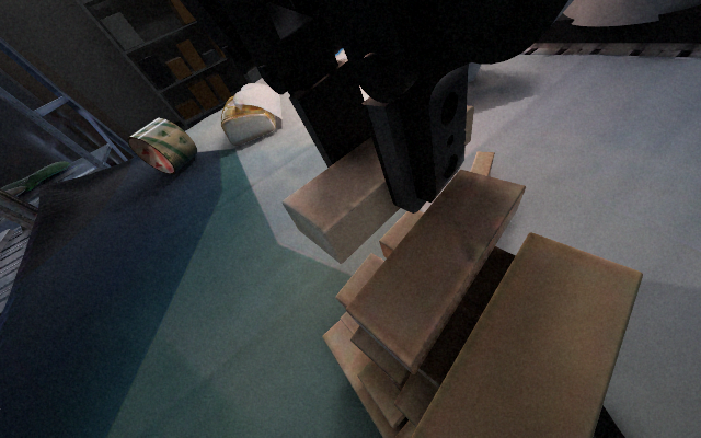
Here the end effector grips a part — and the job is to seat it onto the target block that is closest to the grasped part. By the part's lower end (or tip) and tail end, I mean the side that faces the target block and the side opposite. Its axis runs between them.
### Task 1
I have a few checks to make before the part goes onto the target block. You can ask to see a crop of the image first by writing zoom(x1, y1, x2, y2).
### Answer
zoom(220, 28, 630, 438)
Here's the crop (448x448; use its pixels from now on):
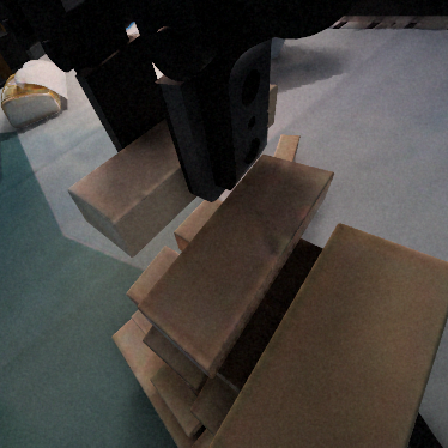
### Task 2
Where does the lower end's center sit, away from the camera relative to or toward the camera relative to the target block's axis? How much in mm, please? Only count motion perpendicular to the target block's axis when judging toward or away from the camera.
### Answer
Away, 22 mm
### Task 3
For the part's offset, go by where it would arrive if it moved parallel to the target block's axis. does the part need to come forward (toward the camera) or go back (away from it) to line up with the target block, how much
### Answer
forward, 22 mm
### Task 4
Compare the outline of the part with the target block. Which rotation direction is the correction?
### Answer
Counterclockwise
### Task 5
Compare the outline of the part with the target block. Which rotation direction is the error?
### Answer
Clockwise
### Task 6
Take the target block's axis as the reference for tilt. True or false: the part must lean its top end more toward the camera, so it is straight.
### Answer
True
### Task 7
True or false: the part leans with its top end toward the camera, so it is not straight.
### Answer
False
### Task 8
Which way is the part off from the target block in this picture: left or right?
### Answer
left
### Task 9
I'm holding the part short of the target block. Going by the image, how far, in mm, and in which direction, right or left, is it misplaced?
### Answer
16 mm, left
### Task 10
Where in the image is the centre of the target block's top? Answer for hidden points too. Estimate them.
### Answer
(242, 234)
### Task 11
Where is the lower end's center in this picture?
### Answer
(186, 169)
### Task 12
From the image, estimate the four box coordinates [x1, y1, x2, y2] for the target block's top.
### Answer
[133, 151, 337, 375]
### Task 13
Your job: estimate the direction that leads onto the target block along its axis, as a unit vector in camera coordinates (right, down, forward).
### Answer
[0.27, 0.63, 0.73]
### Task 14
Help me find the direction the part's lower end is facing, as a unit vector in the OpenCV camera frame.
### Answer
[0.26, 0.69, 0.68]
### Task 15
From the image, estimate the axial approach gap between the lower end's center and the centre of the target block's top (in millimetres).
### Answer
10 mm
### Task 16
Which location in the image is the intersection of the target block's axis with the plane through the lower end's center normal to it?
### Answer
(243, 214)
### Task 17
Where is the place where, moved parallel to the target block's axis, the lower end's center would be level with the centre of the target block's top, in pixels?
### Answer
(190, 189)
